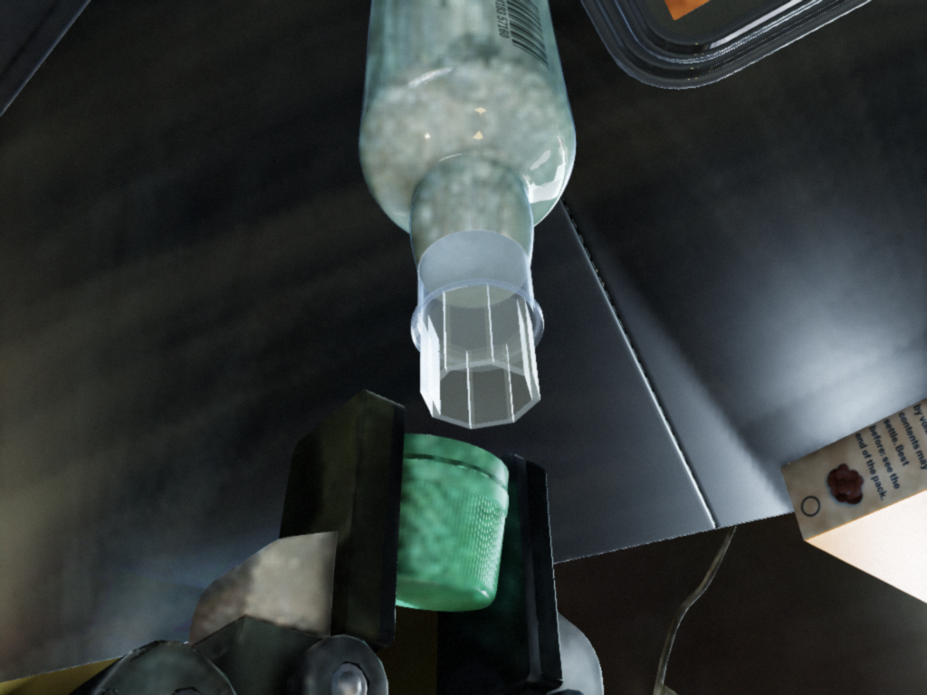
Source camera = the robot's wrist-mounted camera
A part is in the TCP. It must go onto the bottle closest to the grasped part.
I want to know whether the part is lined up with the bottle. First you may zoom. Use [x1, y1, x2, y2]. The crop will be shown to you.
[160, 220, 580, 640]
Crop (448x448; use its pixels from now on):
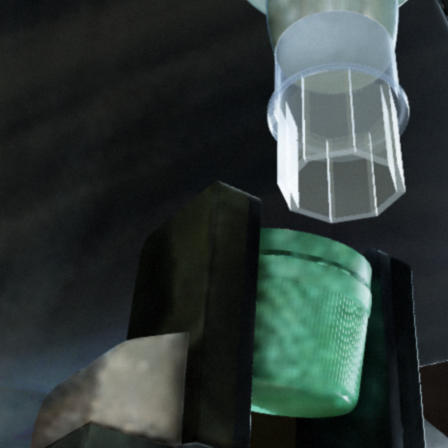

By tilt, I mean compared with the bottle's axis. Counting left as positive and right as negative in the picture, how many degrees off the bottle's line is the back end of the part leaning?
9.5°

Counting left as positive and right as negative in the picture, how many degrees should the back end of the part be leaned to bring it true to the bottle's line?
-9.5°

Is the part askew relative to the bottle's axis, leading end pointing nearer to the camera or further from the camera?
Nearer

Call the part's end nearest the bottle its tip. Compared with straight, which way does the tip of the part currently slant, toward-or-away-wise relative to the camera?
Toward the camera

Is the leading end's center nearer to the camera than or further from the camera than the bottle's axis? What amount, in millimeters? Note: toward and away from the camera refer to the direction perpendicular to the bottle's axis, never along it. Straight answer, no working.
Further, 3 mm

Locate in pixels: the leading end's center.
(291, 260)

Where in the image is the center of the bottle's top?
(342, 187)

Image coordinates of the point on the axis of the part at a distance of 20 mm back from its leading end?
(270, 391)

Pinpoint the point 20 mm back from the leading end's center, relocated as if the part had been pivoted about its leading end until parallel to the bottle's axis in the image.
(292, 385)

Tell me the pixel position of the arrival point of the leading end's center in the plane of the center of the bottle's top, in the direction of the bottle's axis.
(290, 198)
